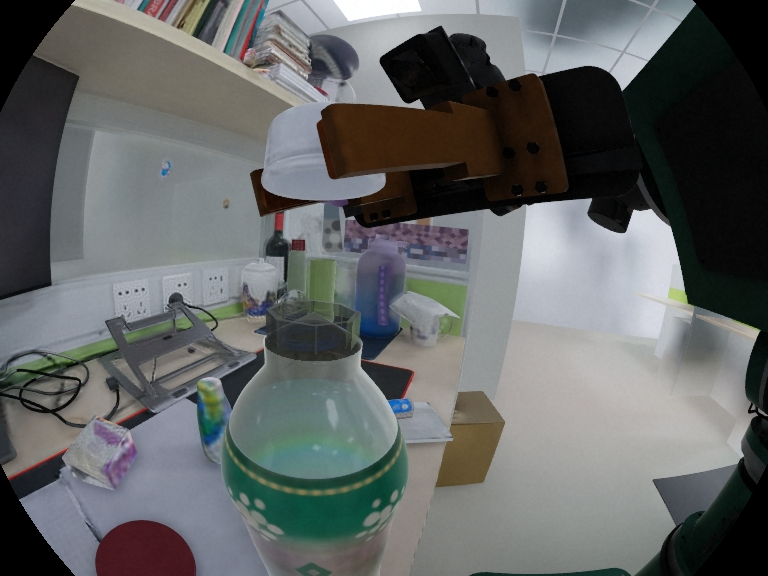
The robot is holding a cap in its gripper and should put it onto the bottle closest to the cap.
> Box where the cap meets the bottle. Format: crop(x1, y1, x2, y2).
crop(200, 110, 490, 400)
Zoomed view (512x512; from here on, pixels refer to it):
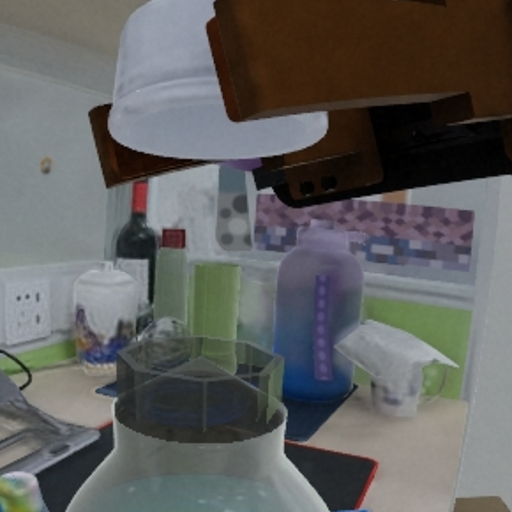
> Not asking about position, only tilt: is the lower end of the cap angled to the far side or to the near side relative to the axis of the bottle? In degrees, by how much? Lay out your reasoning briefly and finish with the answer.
If it were straight, the cap would be seen about 99° from end-on
It's seen about 107° from end-on
Its rear end leans 107 - 99 = 8° to the far side, so its lower end points to the near side
Answer: 8° to the near side
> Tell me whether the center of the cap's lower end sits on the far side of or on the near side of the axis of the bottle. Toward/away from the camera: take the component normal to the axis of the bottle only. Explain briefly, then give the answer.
Lower end at [217, 134], bottle at [201, 354]
Gap along the axis ≈ 31.6 mm
Pushed straight on, it lands at [203, 357]
Its miss has a component of 3.2 px to the near side
Scale that way ≈ 1.82 px/mm
Offset = 3.2 / 1.82 = 1.8 mm
Answer: near side
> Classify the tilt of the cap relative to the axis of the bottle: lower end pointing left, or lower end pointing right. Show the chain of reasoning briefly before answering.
Lower end at [217, 134]
10 mm back along its center line: [220, 69]
If it were straight, that would be at [225, 67]
The difference has a component of 4.8 px left
At about 7.02 px/mm, that's 4.8 / 7.02 = 0.7 mm
Its rear end leans asin(0.7 / 10) = 4° that way, so its lower end points right
Answer: right
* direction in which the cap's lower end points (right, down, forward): [0.01, 1.00, 0.06]
